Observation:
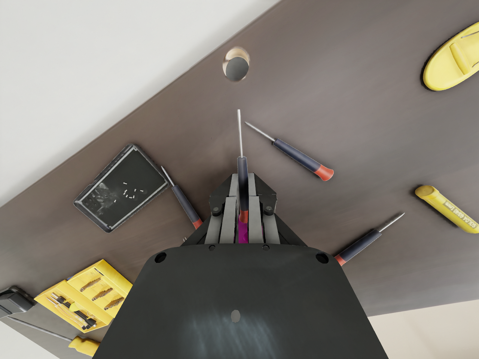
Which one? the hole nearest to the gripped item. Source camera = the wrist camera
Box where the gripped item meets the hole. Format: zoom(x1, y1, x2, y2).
zoom(200, 170, 300, 270)
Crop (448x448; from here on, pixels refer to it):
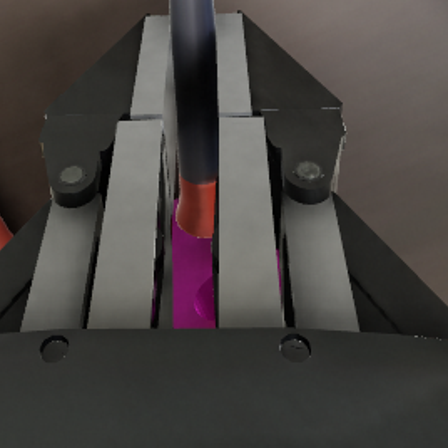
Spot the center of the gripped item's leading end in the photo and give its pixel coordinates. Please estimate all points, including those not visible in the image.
(205, 216)
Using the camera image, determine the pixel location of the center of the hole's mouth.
(227, 292)
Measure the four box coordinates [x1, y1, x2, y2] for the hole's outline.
[194, 266, 261, 320]
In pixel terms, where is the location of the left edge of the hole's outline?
(195, 309)
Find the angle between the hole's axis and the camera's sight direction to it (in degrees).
52
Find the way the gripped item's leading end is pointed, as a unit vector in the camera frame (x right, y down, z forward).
[0.07, 0.86, 0.50]
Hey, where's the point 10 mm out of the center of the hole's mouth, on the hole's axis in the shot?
(212, 261)
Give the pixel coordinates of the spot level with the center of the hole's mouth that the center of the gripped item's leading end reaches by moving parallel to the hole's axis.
(219, 247)
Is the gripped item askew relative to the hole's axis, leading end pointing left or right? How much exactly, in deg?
15° left
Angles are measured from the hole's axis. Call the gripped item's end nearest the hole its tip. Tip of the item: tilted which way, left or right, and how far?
15° to the left
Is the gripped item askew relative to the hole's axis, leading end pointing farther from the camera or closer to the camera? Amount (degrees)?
16° farther
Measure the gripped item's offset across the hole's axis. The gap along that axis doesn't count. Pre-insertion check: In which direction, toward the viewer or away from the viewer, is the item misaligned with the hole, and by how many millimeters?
Away from the viewer, 18.2 mm
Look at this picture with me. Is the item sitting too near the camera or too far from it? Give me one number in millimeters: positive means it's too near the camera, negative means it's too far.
-18.2 mm
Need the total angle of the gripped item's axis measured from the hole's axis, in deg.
22
